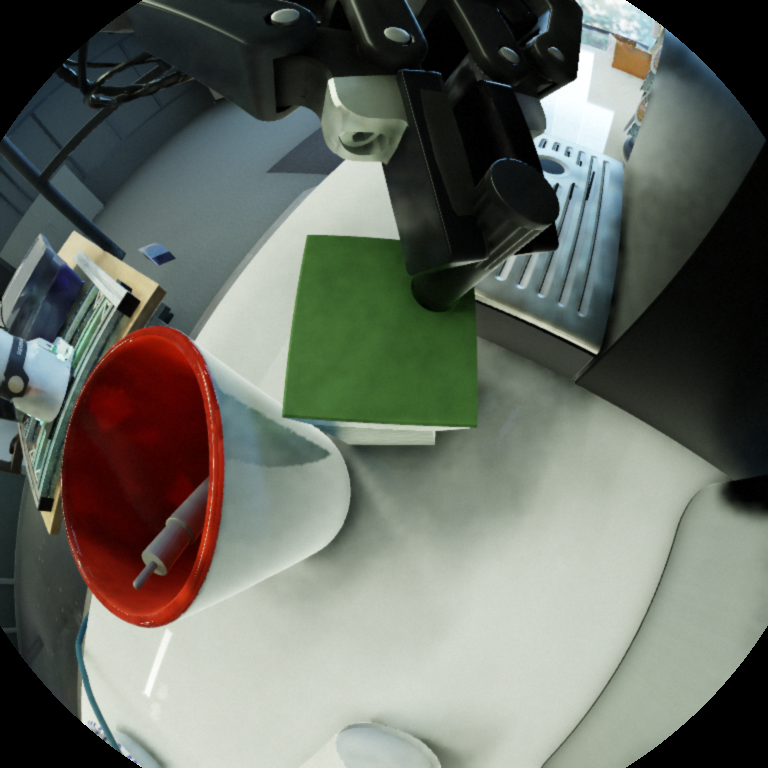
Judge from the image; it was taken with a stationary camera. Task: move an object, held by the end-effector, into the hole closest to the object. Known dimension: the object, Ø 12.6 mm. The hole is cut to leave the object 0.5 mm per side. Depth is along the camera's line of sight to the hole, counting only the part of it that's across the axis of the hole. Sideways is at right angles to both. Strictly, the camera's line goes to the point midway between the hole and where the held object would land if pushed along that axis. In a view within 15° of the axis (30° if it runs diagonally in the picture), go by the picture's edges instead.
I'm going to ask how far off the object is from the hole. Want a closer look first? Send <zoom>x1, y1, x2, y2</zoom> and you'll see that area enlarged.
<zoom>370, 190, 570, 390</zoom>
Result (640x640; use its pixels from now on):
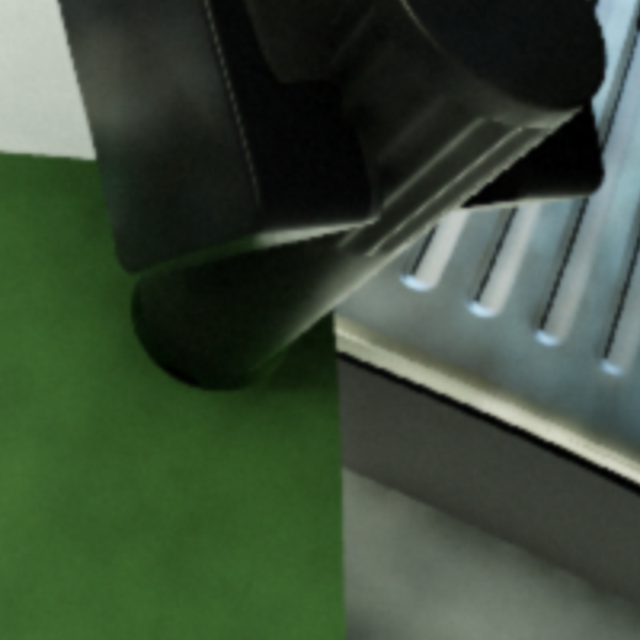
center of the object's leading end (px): x=214, y=304
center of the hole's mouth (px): x=212, y=315
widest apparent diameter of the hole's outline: 165 px
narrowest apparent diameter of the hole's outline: 139 px
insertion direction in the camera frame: [-0.08, 0.16, 0.98]
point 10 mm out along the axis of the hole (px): x=243, y=256
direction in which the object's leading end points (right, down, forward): [-0.18, 0.07, 0.98]
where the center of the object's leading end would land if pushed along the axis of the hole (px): x=209, y=312
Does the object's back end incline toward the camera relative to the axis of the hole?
yes
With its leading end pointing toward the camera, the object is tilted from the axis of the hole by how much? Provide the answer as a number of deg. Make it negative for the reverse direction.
-2.0
